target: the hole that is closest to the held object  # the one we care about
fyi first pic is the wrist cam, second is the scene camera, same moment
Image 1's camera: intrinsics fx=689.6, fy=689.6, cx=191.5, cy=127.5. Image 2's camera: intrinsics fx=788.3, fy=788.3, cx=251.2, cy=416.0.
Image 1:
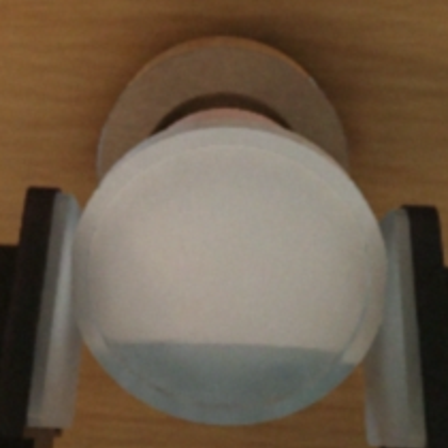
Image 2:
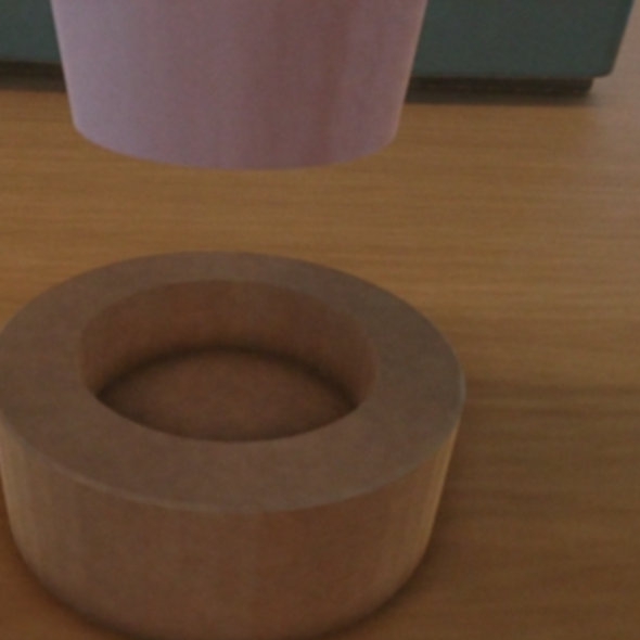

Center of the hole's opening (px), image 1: (222, 172)
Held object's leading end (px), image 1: (225, 196)
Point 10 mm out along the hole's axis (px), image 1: (222, 182)
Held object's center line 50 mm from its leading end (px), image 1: (226, 283)
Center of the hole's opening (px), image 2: (228, 348)
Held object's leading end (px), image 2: (236, 118)
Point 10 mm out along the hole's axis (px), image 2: (230, 292)
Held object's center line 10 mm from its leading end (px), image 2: (237, 39)
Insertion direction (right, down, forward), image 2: [-0.05, 0.80, 0.59]
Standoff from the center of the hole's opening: 34.5 mm
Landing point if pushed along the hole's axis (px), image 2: (227, 334)
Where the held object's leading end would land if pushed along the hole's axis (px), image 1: (223, 158)
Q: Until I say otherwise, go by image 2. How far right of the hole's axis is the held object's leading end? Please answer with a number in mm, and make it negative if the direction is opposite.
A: -0.2
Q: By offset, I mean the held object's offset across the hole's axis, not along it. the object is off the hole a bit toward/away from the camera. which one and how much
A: away, 4.4 mm
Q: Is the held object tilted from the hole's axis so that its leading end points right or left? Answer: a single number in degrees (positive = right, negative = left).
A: 1
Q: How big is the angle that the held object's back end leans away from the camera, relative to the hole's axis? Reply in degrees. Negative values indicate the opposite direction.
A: 1
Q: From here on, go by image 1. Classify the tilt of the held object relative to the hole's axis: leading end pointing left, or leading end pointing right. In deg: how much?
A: Right, 1°
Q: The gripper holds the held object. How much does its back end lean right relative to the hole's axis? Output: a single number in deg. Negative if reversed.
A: -1
